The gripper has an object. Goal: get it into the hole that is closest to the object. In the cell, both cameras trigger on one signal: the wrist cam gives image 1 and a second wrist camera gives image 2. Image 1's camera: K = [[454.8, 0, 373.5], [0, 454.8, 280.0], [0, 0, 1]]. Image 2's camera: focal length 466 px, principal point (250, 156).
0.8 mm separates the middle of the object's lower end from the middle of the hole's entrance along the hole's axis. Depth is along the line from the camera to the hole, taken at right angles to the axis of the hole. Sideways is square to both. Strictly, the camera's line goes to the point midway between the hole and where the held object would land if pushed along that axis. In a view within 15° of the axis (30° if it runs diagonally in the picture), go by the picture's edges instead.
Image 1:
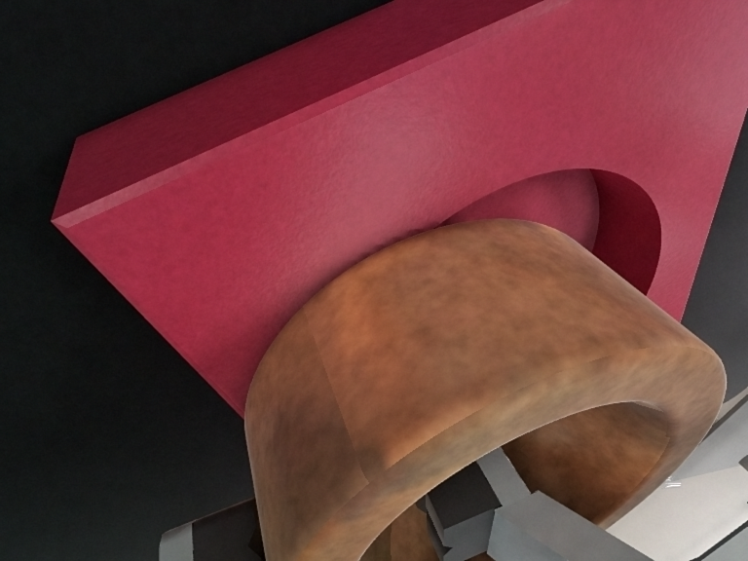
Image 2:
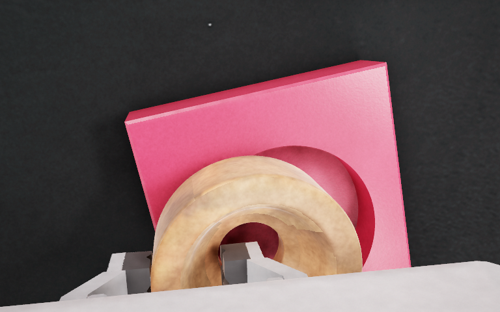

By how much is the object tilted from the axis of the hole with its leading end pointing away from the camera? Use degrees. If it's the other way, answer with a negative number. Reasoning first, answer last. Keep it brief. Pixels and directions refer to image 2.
If it were straight, the object would be seen about 26° from end-on
It's seen about 26° from end-on
Its back end leans 26 - 26 = 0°
=> 0
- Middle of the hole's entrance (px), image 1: (507, 339)
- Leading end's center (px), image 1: (433, 378)
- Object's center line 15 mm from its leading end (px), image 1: (469, 438)
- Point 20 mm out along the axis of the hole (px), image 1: (569, 412)
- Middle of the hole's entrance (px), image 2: (289, 234)
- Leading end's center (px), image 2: (247, 243)
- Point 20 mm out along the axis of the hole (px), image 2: (302, 254)
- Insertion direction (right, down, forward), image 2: [-0.18, -0.23, 0.96]
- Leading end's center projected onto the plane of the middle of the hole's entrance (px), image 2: (247, 242)
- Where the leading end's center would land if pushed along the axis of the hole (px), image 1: (432, 375)
